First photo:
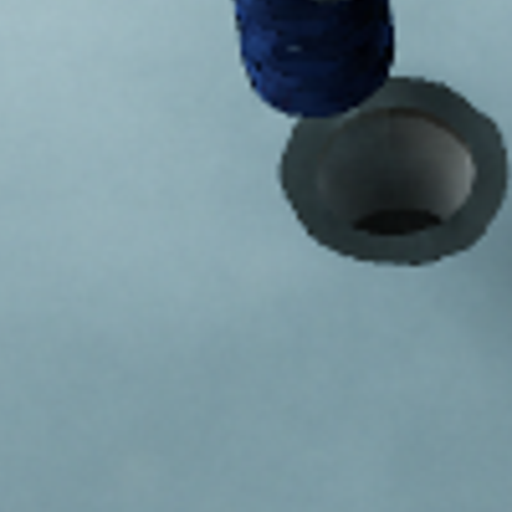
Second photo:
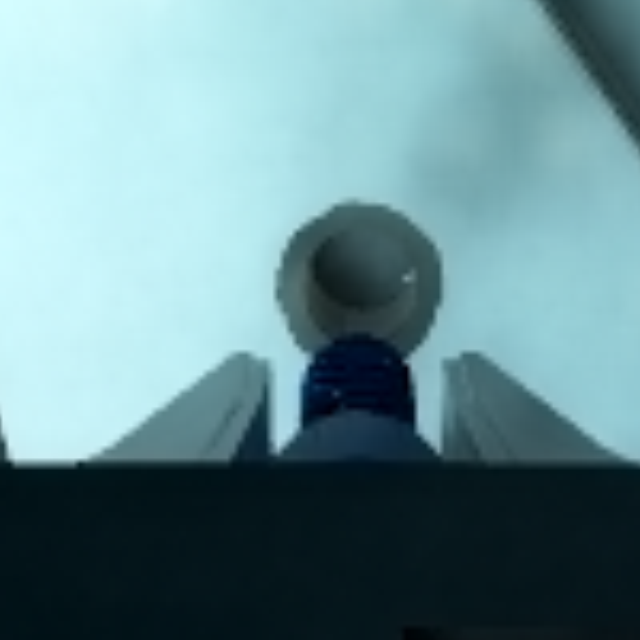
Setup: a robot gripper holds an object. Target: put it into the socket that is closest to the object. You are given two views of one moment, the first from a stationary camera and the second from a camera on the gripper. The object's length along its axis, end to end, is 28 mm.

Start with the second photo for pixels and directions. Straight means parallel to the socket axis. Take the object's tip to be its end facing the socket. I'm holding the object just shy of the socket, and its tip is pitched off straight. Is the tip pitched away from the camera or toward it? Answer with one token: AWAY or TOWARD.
TOWARD
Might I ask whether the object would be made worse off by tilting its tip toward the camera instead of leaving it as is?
Yes
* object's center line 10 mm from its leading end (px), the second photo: [355, 447]
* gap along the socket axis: 12.3 mm
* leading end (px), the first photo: [319, 55]
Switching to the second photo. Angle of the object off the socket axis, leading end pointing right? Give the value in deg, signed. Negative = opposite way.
-1
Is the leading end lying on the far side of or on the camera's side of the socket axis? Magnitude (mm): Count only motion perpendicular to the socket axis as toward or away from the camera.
3.8 mm to the far side
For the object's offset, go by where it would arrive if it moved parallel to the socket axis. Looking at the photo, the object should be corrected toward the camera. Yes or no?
Yes
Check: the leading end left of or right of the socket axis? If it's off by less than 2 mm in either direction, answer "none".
none
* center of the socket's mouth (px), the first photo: [394, 170]
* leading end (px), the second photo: [357, 391]
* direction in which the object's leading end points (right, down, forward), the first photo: [0.11, 0.54, 0.83]
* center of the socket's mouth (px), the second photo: [359, 287]
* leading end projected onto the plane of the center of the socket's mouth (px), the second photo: [361, 339]
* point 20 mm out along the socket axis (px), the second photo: [351, 369]
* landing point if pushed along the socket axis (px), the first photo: [329, 188]
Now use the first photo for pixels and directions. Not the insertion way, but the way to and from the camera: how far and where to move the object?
0.9 mm farther from the camera
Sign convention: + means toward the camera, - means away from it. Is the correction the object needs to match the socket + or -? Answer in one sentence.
The correction is -.
